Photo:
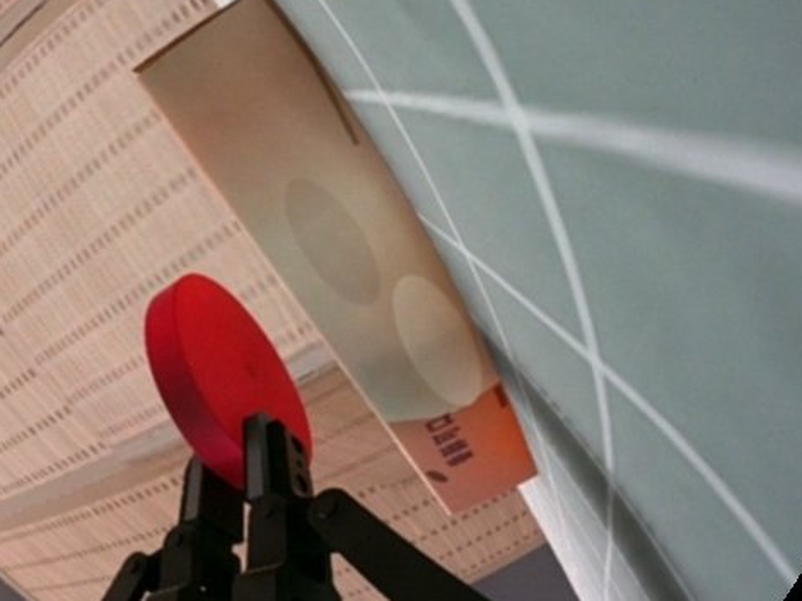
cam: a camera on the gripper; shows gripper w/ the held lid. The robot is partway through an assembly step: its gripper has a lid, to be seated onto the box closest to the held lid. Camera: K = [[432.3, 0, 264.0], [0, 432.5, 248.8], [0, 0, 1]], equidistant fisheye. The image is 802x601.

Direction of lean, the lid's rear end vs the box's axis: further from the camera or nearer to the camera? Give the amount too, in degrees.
0°
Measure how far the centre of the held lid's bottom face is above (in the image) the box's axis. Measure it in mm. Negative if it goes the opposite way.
-6
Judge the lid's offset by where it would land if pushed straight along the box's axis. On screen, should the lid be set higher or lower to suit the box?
higher
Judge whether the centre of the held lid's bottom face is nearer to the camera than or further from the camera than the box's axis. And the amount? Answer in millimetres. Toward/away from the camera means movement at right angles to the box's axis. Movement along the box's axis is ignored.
Can't tell exactly from this view: somewhere between 22 mm nearer and 1 mm further. A closer look or another angle would help.
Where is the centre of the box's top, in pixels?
(325, 311)
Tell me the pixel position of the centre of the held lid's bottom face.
(251, 371)
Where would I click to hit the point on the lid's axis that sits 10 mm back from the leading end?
(232, 382)
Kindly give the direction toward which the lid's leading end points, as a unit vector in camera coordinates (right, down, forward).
[0.82, -0.54, -0.18]
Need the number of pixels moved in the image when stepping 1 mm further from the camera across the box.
0.3
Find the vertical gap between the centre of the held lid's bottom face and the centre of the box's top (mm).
37
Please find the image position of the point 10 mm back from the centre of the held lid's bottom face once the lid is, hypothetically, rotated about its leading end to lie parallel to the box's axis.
(232, 382)
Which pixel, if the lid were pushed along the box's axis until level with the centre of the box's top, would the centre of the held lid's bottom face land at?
(329, 326)
